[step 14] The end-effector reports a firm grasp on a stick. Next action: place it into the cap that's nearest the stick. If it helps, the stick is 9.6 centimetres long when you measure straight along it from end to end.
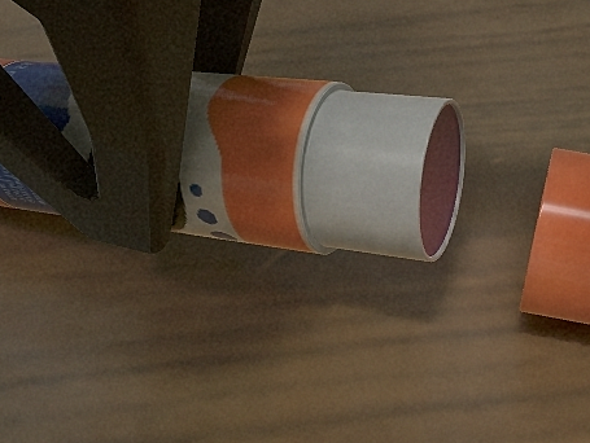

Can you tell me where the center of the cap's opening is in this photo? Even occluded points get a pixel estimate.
(536, 230)

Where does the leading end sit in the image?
(443, 181)

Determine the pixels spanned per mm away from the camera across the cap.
0.1

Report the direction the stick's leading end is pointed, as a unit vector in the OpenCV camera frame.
[0.93, 0.16, -0.34]

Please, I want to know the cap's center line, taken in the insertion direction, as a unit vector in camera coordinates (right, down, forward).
[0.96, 0.20, -0.21]

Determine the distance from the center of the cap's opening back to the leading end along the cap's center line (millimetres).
15

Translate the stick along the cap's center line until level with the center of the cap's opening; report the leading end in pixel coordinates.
(541, 198)

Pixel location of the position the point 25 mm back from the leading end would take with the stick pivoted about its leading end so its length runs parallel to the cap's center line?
(287, 154)

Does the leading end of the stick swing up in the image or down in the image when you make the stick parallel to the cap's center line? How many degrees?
3.2° down

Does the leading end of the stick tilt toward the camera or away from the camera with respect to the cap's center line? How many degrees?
7.7° toward

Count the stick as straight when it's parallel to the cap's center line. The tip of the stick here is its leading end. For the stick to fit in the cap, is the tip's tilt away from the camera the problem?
No
